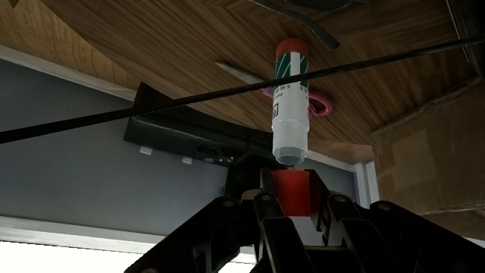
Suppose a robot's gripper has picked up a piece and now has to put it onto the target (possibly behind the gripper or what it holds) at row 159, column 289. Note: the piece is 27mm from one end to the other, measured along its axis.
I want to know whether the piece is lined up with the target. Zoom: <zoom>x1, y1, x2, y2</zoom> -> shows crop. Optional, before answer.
<zoom>230, 120, 330, 220</zoom>
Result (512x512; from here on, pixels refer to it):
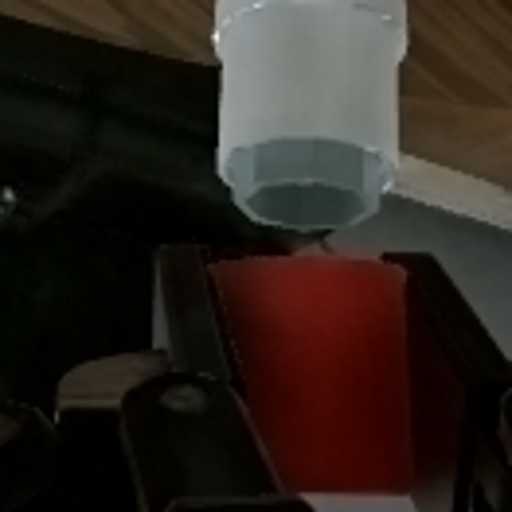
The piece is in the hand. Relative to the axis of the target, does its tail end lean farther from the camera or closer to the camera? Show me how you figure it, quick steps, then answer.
If it were straight, the piece would be seen about 71° from end-on
It's seen about 80° from end-on
Its tail end leans 80 - 71 = 9° farther from the camera, so its leading end points closer to the camera
So: Farther
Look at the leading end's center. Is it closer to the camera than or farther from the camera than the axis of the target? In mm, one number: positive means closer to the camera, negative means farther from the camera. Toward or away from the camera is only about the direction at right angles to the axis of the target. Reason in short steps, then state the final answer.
Leading end at [298, 274], target at [305, 205]
Gap along the axis ≈ 10.4 mm
Pushed straight on, it lands at [300, 198]
Its miss has a component of 6.9 px closer to the camera
Scale that way ≈ 2.92 px/mm
Offset = 6.9 / 2.92 = 2.4 mm
So: 2.4
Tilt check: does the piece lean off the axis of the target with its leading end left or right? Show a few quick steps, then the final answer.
Leading end at [298, 274]
20 mm back along its center line: [304, 438]
If it were straight, that would be at [294, 433]
The difference has a component of 10.1 px right
At about 8.51 px/mm, that's 10.1 / 8.51 = 1.2 mm
Its tail end leans asin(1.2 / 20) = 3° that way, so its leading end points left
So: Left
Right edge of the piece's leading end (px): [407, 273]
